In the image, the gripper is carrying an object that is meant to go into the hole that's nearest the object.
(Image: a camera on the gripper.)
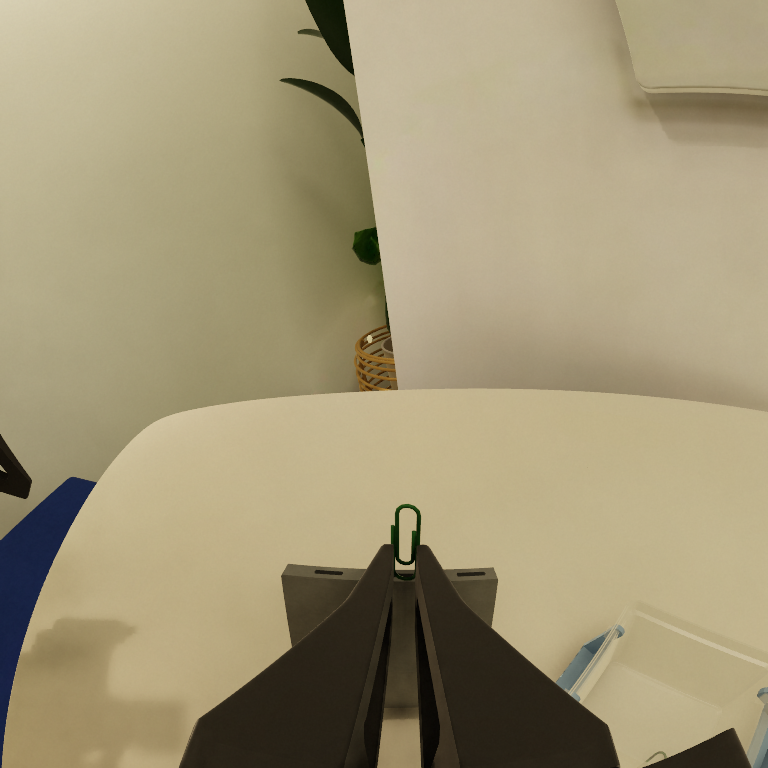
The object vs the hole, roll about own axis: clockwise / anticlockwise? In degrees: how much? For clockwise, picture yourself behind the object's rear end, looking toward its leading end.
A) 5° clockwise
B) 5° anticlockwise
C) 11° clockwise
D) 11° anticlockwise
C

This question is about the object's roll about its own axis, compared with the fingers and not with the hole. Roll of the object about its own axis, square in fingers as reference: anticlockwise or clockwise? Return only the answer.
clockwise

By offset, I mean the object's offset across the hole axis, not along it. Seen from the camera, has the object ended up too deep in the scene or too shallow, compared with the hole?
Too shallow

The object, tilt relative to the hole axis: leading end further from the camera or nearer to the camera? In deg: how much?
further, 15°

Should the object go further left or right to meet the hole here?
left

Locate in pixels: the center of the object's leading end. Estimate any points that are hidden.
(404, 580)

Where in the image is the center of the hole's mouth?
(399, 575)

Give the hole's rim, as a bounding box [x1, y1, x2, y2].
[384, 573, 414, 577]

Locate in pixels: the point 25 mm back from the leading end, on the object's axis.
(405, 516)

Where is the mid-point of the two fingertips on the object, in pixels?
(404, 560)

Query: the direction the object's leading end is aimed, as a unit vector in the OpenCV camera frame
[0.02, 0.94, 0.33]

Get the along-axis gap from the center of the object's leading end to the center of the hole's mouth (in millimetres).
2.4 mm

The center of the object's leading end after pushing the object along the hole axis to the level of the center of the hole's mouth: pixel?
(404, 586)

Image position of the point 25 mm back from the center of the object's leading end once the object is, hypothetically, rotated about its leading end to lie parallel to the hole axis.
(405, 504)
